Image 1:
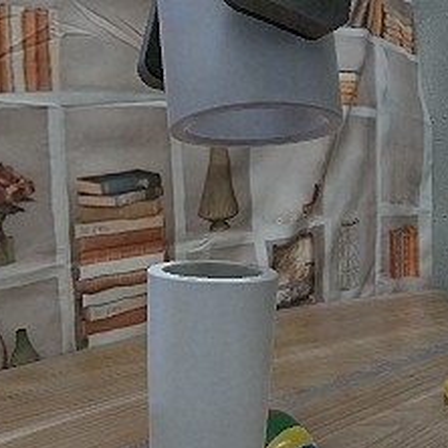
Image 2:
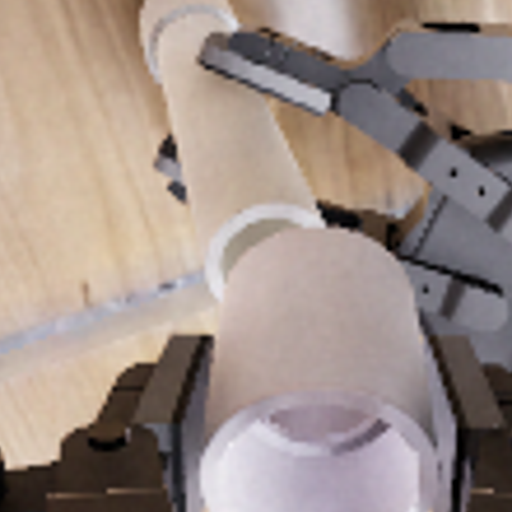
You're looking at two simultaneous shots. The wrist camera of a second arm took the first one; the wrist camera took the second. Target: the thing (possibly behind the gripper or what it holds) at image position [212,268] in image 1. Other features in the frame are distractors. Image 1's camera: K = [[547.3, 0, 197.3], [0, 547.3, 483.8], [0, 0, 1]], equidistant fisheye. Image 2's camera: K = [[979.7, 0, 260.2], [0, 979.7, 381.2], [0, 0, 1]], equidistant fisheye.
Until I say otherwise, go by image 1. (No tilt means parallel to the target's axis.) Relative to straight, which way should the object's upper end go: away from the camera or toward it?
Its upper end should go toward the camera.
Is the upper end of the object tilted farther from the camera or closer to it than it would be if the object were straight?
farther
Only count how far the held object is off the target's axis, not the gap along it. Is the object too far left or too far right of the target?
right
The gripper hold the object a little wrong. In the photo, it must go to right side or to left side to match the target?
Left side
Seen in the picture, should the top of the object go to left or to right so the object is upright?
right
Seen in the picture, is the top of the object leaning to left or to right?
left
